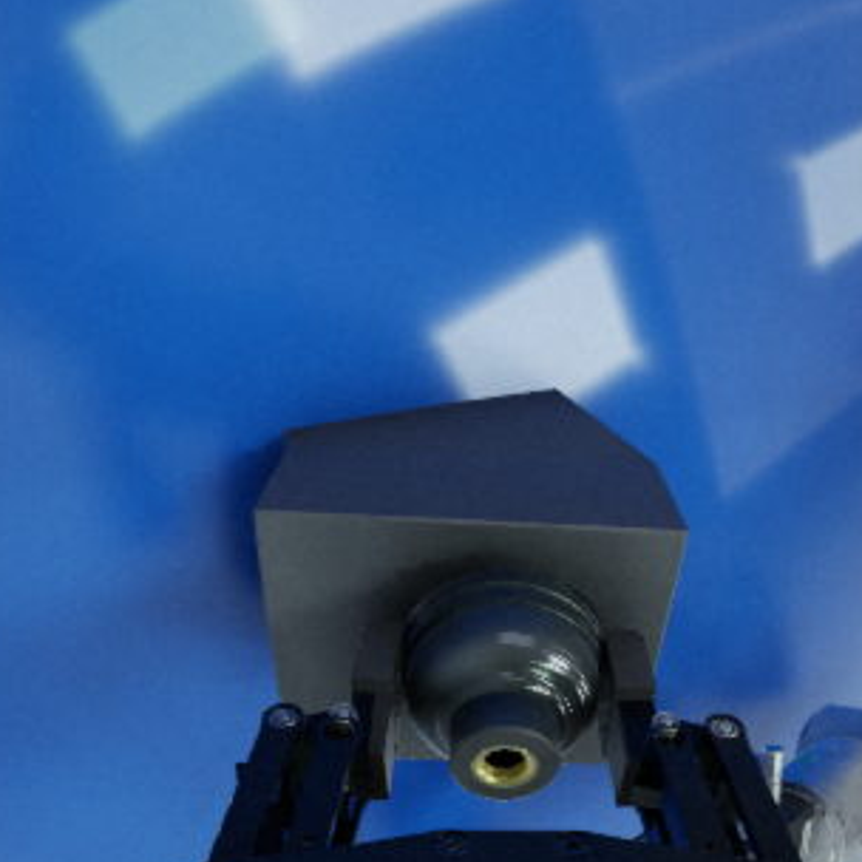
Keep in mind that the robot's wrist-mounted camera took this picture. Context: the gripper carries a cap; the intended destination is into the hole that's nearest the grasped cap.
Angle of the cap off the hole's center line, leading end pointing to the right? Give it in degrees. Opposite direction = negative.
0

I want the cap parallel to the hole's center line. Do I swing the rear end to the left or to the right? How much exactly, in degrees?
0°

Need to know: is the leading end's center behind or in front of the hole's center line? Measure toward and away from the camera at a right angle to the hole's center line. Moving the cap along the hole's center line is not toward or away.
in front

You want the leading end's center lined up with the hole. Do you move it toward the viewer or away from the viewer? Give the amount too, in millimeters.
7.1 mm away

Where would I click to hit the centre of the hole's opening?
(505,655)

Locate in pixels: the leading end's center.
(501,652)

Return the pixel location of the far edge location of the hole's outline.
(508,726)

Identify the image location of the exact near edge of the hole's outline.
(502,570)

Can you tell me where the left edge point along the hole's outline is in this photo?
(404,659)

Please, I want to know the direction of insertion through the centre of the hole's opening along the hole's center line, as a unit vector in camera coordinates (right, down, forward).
[-0.03, -0.51, 0.86]

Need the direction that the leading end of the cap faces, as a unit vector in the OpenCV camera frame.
[-0.02, -0.51, 0.86]

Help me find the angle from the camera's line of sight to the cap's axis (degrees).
40

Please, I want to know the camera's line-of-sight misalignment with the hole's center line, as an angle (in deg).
40

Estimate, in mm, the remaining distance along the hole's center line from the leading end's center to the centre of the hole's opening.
7.2 mm

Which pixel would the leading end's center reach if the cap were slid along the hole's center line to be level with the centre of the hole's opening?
(500,630)
